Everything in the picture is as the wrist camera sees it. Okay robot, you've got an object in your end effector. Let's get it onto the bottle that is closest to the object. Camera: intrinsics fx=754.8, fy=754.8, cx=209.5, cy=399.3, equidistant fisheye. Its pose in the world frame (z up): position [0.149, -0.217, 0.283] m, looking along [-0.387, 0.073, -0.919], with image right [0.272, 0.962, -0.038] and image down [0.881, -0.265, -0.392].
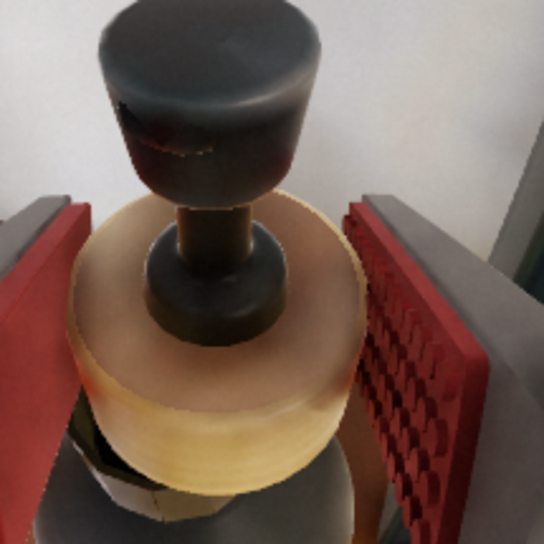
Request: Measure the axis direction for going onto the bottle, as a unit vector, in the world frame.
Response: [0.00, 0.00, -1.00]
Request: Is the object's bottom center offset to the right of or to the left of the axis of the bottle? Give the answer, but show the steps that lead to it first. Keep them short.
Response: Bottom at (218, 377), bottle at (164, 388)
Gap along the axis ≈ 3.4 mm
Pushed straight on, it lands at (219, 386)
Its miss has a component of 54.5 px to the right
Scale that way ≈ 6.74 px/mm
Offset = 54.5 / 6.74 = 8.1 mm
So: Right
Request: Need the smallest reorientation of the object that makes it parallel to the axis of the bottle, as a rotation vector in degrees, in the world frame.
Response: [2, 5, 0]
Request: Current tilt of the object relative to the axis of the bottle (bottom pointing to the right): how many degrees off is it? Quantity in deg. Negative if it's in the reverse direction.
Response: -2
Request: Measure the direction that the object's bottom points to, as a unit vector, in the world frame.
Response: [0.08, -0.04, -1.00]
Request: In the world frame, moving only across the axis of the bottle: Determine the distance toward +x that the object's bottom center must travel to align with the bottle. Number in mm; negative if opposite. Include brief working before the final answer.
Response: Move to the right ≈ -8.1 mm, along [0.13, 0.99, 0.00]
Move further from the camera ≈ 1.1 mm, along [-0.99, 0.13, 0.00]
x: -8.1 × 0.13 + 1.1 × -0.99 = -2.1 mm
So: -2.1
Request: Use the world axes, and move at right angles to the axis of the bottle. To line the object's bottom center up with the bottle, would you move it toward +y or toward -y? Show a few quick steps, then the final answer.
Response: Move to the right ≈ -8.1 mm, along [0.13, 0.99, 0.00]
Move further from the camera ≈ 1.1 mm, along [-0.99, 0.13, 0.00]
y: -8.1 × 0.99 + 1.1 × 0.13 = -7.9 mm
So: -y
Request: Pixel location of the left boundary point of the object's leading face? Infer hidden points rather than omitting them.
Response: (89, 394)
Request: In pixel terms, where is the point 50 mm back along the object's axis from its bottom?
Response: (211, 102)
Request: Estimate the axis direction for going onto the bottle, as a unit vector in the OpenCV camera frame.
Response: [0.04, 0.39, 0.92]
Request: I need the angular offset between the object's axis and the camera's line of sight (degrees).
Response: 30 degrees
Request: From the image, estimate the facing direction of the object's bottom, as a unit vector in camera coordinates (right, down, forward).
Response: [0.02, 0.47, 0.88]
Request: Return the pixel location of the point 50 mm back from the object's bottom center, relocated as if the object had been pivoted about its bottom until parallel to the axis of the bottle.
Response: (201, 136)
